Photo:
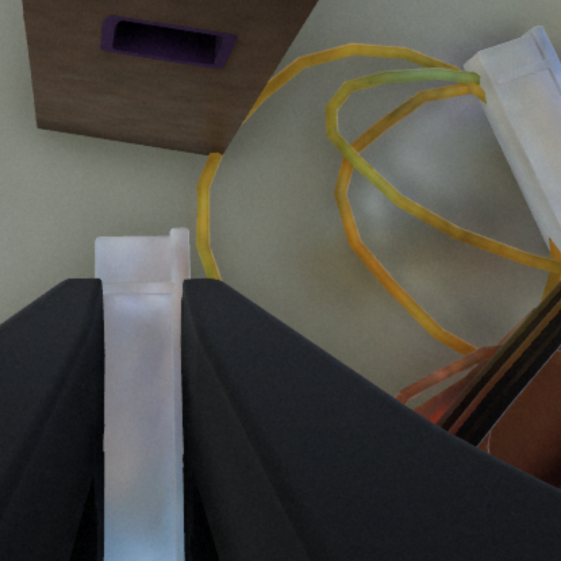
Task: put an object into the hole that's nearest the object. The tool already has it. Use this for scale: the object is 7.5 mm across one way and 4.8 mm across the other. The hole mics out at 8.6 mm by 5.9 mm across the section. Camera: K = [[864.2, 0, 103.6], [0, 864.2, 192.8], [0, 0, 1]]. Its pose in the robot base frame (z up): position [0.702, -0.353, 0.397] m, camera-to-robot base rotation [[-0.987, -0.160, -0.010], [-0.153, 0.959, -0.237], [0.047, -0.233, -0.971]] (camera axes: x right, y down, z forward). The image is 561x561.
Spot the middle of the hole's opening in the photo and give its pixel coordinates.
(166, 43)
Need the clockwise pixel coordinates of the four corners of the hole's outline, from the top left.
(115, 19), (224, 36), (212, 65), (112, 49)
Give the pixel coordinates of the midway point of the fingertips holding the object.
(142, 351)
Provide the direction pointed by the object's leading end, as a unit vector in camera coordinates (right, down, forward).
[0.00, -0.97, 0.24]
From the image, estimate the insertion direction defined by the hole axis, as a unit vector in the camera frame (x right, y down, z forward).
[0.15, -0.96, 0.24]
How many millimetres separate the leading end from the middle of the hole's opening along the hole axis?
15.0 mm
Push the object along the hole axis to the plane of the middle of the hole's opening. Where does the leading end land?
(166, 64)
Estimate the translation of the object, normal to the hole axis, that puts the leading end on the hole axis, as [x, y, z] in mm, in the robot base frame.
[0.6, 0.0, 4.3]
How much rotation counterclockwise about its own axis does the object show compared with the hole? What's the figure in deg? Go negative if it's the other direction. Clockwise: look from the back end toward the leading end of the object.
5.6
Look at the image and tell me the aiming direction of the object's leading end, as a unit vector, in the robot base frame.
[0.15, -0.99, -0.01]
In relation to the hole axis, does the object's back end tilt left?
No
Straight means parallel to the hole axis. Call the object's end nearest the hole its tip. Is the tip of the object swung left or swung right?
It's swung left.
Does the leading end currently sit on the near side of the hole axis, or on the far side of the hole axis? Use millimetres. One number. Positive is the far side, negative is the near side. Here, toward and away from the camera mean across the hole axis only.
4.3
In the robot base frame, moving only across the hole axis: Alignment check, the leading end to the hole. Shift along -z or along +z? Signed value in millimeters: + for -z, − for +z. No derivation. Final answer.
-4.3
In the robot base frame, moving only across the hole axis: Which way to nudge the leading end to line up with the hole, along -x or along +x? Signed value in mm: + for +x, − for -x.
0.6
